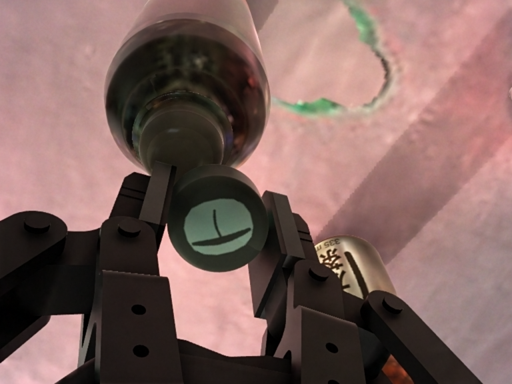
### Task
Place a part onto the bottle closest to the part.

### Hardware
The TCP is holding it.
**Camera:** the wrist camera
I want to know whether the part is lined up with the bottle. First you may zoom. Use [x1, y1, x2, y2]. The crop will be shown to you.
[130, 110, 340, 320]
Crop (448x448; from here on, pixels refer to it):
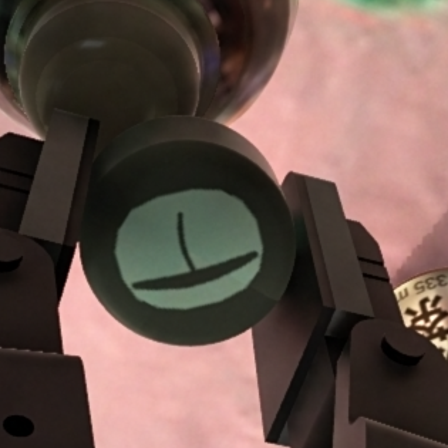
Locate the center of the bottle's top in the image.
[106, 104]
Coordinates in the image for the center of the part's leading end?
[182, 211]
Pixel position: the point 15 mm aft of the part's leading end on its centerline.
[188, 250]
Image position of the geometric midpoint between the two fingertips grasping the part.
[176, 221]
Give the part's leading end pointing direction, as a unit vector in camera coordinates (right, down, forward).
[-0.13, -0.31, 0.94]
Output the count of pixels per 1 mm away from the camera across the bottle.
6.4
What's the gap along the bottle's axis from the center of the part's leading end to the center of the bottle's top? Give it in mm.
6.1 mm
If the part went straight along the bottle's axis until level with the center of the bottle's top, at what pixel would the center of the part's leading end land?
[182, 190]
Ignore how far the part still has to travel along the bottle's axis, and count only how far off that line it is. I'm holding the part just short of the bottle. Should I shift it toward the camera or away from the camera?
I should shift it toward the camera.
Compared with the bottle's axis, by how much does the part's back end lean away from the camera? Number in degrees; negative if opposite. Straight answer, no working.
-11
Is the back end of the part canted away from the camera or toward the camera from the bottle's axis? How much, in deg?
toward, 11°
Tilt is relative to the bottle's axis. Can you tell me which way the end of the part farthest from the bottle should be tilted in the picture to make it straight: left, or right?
Left
